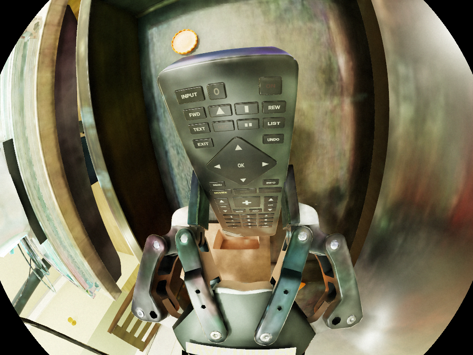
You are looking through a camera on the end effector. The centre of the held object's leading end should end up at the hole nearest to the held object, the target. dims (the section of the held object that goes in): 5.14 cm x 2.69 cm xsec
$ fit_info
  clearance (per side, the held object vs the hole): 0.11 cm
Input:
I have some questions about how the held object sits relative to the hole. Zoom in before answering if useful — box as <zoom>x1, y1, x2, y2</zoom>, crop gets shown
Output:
<zoom>150, 50, 420, 320</zoom>
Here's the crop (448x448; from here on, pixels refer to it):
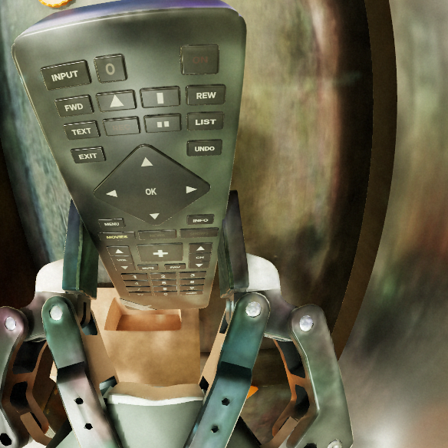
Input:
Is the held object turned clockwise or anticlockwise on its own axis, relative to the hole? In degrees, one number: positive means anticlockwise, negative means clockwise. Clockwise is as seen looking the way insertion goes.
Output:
1
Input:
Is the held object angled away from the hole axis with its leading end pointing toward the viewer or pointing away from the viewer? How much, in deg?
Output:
Away, 13 degrees
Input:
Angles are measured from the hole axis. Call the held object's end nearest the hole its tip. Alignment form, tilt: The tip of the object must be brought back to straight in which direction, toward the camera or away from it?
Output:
The tip must be brought back 13° toward the camera.
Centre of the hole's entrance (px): (143, 313)
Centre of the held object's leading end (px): (166, 291)
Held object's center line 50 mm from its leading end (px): (161, 253)
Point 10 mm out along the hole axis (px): (141, 305)
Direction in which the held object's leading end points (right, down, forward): [0.12, 0.61, 0.78]
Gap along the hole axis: 24 mm
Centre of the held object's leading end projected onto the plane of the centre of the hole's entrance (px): (169, 309)
